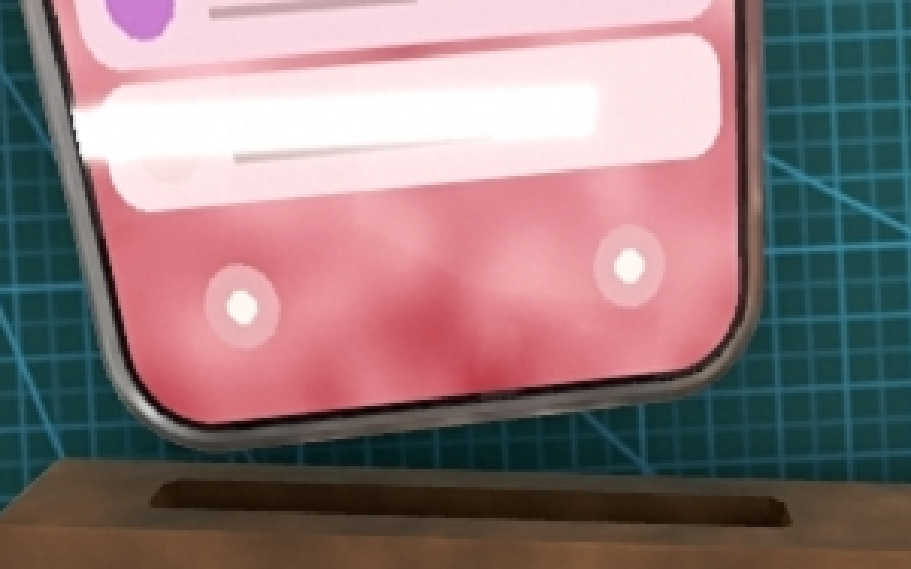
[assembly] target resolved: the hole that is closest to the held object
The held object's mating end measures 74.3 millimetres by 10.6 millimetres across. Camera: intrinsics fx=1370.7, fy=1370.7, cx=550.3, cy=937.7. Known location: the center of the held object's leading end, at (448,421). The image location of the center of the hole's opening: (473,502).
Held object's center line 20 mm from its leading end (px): (427,230)
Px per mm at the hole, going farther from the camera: 2.6
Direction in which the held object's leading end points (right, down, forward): [0.08, 0.87, 0.49]
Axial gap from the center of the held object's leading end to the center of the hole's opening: 8.6 mm
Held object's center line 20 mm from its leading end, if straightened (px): (446,231)
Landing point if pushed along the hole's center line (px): (449,495)
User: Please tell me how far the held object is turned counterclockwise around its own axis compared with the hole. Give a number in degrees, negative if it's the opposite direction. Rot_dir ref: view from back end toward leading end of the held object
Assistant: 10
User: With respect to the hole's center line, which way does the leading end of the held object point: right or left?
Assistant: Right
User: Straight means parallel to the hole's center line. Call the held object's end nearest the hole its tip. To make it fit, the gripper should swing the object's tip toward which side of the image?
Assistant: Left
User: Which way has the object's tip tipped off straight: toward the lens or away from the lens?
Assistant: Toward the lens, by 5°.
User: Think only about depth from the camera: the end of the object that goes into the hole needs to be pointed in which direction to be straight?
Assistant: Away from the camera
